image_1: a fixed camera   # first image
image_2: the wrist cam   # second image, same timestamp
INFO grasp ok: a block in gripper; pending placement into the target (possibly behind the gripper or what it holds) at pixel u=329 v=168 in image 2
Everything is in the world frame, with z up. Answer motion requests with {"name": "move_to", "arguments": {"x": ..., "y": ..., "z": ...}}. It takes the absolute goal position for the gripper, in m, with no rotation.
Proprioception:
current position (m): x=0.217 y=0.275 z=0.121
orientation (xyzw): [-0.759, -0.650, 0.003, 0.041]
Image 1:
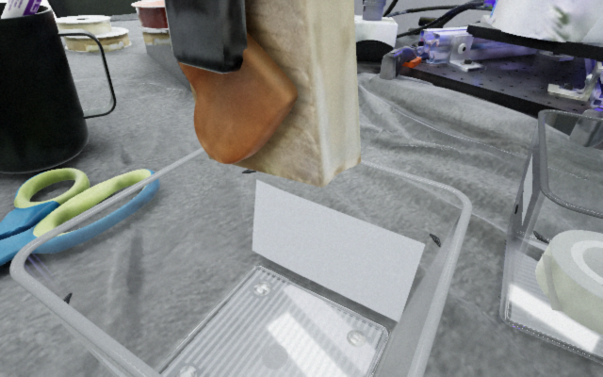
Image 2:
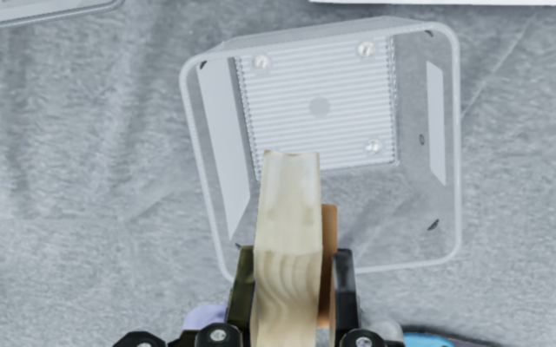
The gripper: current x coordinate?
0.217 m
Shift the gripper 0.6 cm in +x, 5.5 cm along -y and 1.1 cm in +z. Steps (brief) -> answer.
Now at x=0.217 y=0.275 z=0.121
Move by x=0.006 y=-0.055 z=0.011
x: 0.217 + 0.006 = 0.223
y: 0.275 - 0.055 = 0.220
z: 0.121 + 0.011 = 0.132
So: {"name": "move_to", "arguments": {"x": 0.223, "y": 0.220, "z": 0.132}}
